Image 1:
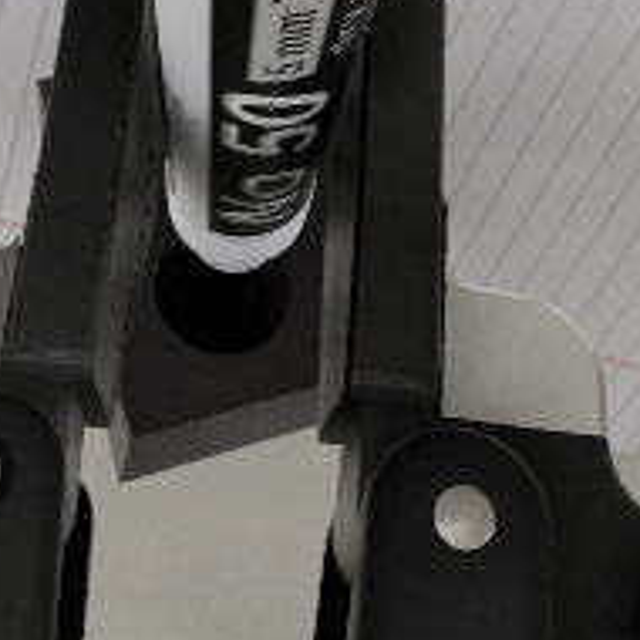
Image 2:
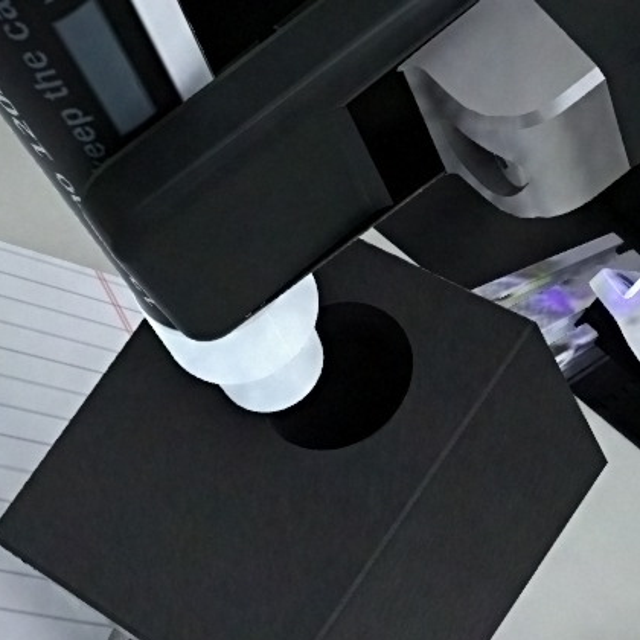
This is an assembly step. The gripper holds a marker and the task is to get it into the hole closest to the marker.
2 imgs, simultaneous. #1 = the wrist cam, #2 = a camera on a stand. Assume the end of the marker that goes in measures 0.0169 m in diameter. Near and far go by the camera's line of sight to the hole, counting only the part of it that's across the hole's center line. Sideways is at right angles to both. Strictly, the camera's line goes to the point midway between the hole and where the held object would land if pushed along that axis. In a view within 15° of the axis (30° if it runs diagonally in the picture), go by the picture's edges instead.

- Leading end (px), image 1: [234, 228]
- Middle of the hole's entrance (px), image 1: [223, 285]
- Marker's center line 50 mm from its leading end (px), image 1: [252, 68]
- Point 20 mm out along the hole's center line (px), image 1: [243, 235]
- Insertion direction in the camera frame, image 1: [-0.12, 0.45, 0.89]
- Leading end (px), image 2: [270, 362]
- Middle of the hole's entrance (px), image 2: [334, 374]
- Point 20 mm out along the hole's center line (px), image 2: [271, 292]
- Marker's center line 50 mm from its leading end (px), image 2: [122, 113]
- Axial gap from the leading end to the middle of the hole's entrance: 10 mm
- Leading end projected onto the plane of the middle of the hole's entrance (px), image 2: [301, 400]
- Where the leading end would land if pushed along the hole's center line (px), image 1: [225, 252]
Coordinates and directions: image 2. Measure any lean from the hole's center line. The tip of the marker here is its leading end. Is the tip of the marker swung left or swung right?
It's swung left.
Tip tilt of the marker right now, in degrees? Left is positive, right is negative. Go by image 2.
+4°
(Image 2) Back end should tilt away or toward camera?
away
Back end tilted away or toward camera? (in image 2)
toward
